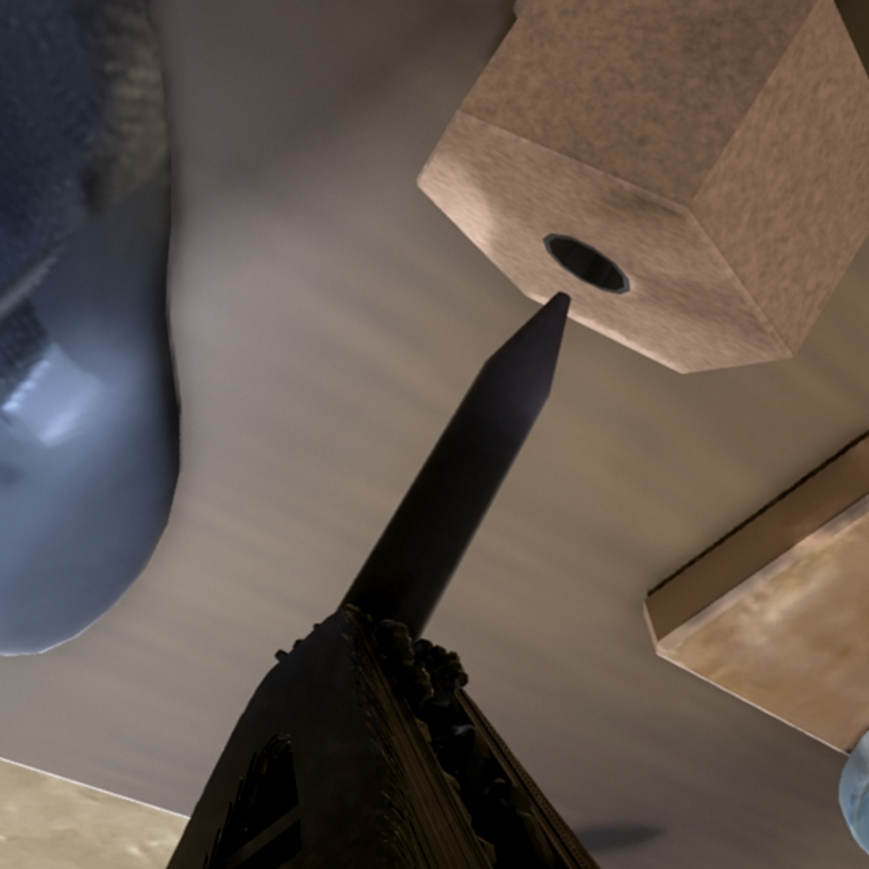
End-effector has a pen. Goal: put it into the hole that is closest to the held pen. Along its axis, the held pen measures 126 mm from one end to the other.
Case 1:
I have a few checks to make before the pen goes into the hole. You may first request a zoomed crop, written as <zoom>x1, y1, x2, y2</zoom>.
<zoom>400, 190, 790, 580</zoom>
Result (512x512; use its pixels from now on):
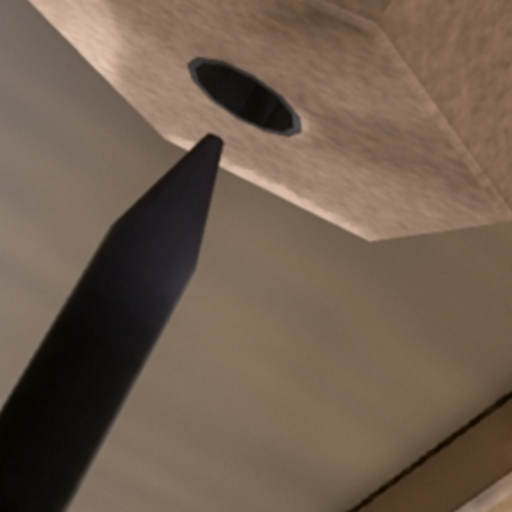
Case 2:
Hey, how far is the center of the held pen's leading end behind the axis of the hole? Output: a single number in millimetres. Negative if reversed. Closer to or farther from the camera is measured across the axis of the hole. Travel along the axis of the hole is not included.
-3
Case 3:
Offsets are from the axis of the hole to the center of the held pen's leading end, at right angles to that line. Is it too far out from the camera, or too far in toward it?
Too far in toward the camera, 3 mm.
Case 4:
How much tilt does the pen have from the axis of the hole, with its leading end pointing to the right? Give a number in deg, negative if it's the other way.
-2.7
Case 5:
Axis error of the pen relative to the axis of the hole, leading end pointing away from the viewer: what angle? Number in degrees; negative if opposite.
8.0
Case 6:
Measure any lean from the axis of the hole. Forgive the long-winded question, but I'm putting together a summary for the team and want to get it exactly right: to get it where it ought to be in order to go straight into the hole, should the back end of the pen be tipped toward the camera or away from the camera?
Away
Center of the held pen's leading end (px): [215, 139]
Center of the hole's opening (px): [244, 97]
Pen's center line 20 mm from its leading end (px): [115, 314]
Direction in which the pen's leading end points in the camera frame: [0.49, -0.84, 0.23]
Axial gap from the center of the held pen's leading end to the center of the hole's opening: 6 mm
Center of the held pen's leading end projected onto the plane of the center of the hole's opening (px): [246, 88]
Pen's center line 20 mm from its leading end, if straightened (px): [103, 314]
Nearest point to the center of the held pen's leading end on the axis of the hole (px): [212, 147]
